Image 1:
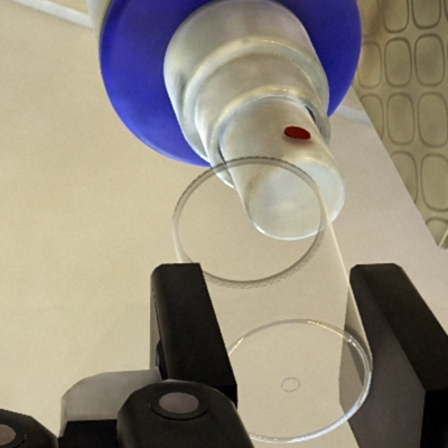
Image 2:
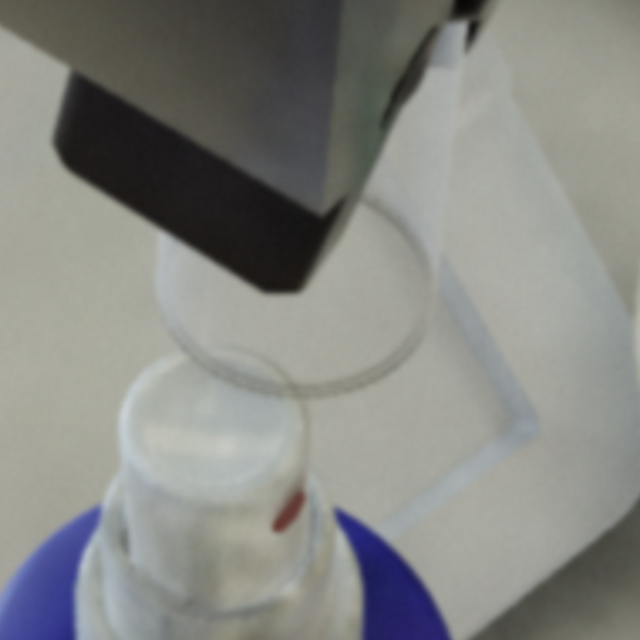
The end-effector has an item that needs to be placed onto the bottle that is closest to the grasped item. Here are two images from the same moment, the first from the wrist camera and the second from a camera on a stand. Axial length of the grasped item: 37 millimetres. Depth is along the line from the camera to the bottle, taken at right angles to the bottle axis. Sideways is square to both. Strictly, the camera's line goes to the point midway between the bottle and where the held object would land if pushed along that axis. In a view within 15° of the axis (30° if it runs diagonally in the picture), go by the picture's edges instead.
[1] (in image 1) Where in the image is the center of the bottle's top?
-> (296, 200)
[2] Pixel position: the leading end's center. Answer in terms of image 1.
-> (249, 222)
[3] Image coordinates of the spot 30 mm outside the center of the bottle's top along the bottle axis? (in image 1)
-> (346, 315)
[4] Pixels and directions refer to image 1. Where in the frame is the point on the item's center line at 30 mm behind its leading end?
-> (281, 350)
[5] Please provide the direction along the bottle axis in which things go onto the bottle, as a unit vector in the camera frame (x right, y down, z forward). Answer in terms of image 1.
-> [-0.09, -0.54, 0.83]
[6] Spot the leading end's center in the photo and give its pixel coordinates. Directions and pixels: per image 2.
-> (295, 285)
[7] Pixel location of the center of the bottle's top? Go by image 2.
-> (214, 419)
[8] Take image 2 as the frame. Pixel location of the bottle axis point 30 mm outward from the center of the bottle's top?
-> (217, 205)
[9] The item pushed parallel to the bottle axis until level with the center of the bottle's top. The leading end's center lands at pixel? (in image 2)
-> (292, 346)
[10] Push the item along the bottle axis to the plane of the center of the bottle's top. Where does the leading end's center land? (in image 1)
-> (237, 190)
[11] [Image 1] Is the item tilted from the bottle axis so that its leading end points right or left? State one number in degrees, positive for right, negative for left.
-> 3
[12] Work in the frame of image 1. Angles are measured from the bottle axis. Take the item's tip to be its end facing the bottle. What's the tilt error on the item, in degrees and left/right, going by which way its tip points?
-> 3° right
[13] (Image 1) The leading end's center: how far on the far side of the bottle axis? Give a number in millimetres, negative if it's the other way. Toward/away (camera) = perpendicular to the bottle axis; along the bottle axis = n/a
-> -5.8
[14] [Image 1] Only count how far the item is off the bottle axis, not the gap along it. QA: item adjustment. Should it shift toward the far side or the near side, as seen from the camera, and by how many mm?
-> Far side, 5.8 mm
